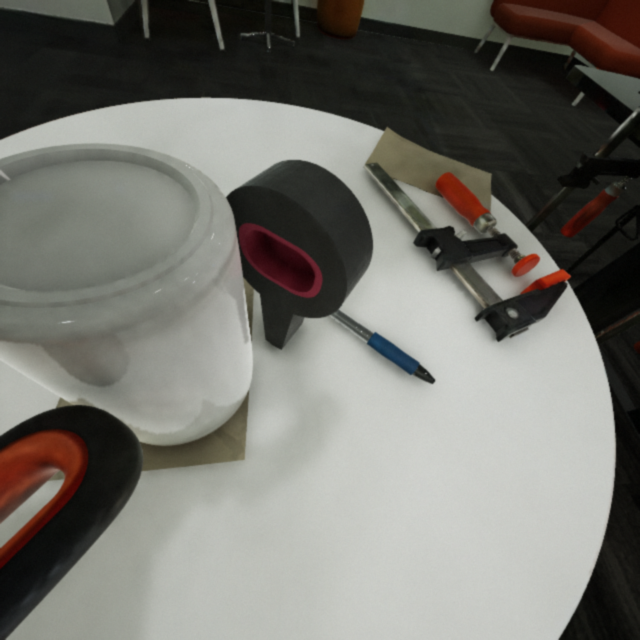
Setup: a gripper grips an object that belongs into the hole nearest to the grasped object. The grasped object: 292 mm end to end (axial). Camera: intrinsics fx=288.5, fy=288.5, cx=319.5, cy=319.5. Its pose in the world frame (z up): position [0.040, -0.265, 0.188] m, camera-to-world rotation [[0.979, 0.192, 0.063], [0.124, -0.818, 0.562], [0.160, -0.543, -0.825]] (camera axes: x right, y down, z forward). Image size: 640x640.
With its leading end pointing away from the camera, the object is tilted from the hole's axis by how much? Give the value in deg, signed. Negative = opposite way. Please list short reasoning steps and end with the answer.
Leading end at [119, 419]
20 mm back along its center line: [56, 483]
If it were straight, that would be at [55, 482]
The difference has a component of 0.2 px closer to the camera
At about 1.07 px/mm, that's 0.2 / 1.07 = 0.2 mm
Its tail end leans asin(0.2 / 20) = 1° that way, so its leading end points farther from the camera
=> 1
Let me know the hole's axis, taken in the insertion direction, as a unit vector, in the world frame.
[0.40, 0.92, 0.00]
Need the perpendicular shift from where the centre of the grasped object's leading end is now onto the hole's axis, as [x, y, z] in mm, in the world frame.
[-1.0, 0.5, -1.5]
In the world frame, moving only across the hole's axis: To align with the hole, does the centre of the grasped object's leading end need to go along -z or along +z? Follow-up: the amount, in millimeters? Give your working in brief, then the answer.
Move down in the image ≈ -0.3 mm, along [0.81, -0.35, -0.46]
Move farther from the camera ≈ 1.8 mm, along [-0.42, 0.18, -0.89]
z: -0.3 × -0.46 + 1.8 × -0.89 = -1.5 mm
=> -z, 1.5 mm
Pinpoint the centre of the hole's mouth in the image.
[278, 263]
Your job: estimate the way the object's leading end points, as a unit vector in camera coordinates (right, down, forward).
[0.48, -0.69, 0.54]
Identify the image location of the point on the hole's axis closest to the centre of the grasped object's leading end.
[118, 418]
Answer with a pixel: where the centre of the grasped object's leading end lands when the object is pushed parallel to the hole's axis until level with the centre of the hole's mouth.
[281, 262]
